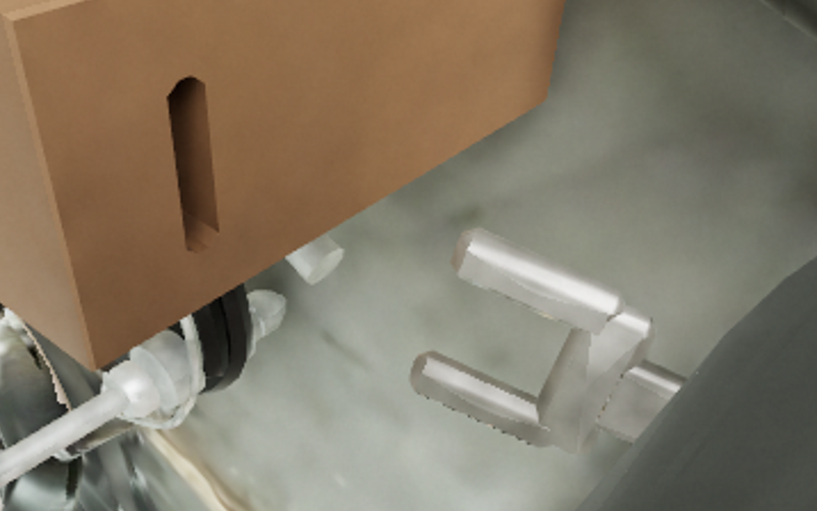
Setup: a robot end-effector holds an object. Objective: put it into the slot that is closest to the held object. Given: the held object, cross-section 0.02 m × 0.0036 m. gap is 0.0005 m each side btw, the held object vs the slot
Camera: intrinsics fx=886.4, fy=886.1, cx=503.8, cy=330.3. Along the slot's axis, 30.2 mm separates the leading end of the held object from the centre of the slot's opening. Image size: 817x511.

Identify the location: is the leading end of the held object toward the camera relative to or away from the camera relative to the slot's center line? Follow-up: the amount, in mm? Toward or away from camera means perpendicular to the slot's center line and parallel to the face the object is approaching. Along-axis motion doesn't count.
away, 2.8 mm

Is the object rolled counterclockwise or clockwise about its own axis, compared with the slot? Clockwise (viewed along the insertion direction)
clockwise

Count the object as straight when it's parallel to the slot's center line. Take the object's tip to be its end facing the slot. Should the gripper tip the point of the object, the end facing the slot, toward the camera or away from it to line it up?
Away from it
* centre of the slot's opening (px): (195, 170)
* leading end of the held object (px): (433, 310)
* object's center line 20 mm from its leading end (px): (626, 397)
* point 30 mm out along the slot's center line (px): (419, 305)
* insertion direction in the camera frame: [-0.81, -0.48, 0.35]
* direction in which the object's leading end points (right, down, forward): [-0.91, -0.41, 0.02]
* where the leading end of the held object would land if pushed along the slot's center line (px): (212, 177)
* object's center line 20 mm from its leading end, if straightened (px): (613, 417)
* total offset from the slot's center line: 2.8 mm
